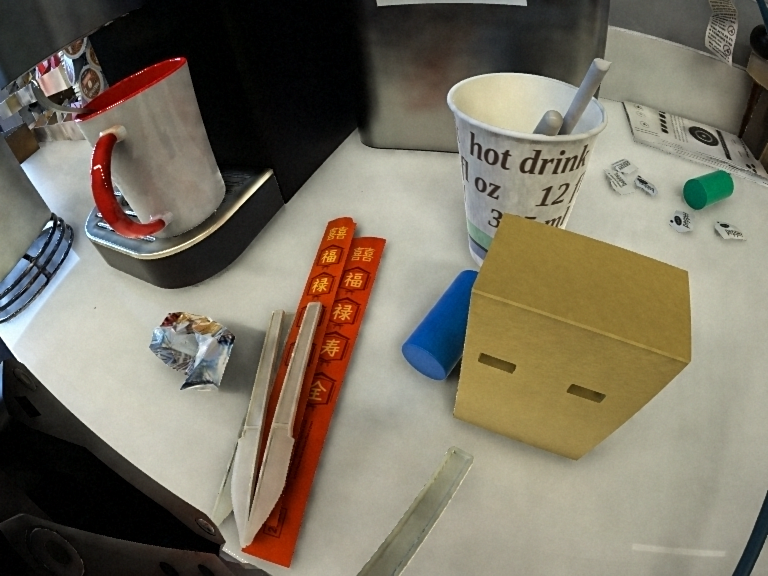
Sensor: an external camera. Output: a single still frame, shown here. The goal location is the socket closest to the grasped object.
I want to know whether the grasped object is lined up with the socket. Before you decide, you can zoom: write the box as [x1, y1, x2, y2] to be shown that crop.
[360, 260, 630, 530]
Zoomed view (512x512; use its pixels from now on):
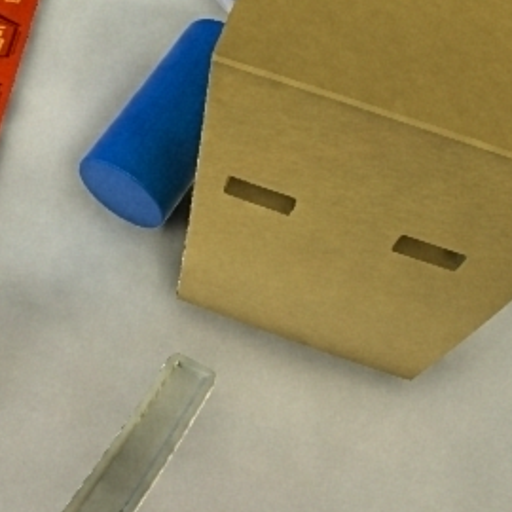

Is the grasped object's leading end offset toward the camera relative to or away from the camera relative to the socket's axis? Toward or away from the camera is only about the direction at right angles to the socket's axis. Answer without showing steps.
Away

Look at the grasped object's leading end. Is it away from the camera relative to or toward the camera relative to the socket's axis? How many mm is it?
Away, 4.9 mm

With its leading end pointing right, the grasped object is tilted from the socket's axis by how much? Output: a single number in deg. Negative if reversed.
8

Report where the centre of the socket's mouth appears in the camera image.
(259, 195)

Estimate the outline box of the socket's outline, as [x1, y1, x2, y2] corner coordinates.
[223, 174, 297, 216]

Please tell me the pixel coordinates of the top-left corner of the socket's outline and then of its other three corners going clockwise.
(227, 174), (297, 199), (290, 216), (223, 192)

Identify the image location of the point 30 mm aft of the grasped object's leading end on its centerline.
(103, 504)

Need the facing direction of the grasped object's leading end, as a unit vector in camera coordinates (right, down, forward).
[0.57, -0.65, 0.50]

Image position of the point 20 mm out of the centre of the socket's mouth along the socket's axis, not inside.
(224, 286)

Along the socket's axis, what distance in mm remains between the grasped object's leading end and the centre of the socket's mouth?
34.1 mm

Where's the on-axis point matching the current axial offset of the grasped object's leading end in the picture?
(195, 355)

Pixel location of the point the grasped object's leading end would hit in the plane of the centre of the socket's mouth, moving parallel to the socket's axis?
(259, 208)
